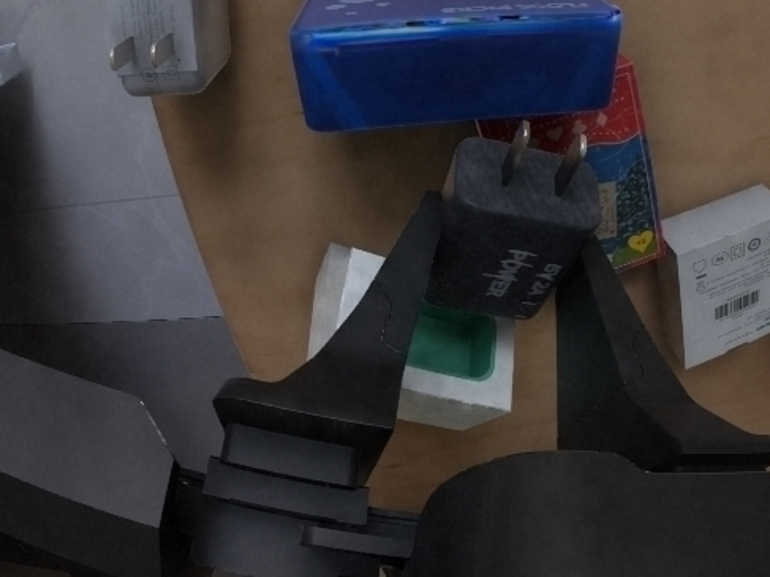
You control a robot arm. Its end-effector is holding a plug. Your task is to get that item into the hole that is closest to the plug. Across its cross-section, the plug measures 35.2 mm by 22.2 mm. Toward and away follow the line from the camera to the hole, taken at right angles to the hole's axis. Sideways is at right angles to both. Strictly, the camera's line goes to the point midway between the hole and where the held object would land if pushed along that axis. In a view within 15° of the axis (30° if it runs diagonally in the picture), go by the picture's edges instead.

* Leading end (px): (479,282)
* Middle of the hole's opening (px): (438,333)
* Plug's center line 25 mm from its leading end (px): (505,232)
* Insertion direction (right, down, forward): [-0.45, 0.52, 0.72]
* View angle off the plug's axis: 35°
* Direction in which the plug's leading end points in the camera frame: [-0.27, 0.65, 0.71]
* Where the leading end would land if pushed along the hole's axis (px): (446,310)

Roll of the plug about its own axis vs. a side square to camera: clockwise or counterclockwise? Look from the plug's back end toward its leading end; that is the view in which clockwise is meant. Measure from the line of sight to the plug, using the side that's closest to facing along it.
Counterclockwise

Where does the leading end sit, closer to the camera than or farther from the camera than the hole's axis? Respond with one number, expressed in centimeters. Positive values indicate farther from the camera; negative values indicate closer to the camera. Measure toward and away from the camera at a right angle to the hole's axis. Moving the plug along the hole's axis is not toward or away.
+0.8

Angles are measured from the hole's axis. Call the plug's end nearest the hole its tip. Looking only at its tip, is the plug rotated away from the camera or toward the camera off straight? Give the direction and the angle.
Away from the camera, 3°

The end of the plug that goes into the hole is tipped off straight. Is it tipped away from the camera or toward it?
away

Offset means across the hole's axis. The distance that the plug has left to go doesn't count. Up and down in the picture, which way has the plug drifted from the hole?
Up

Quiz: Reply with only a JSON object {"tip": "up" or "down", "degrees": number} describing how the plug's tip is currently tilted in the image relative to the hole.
{"tip": "down", "degrees": 12}

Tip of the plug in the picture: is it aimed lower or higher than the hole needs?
lower
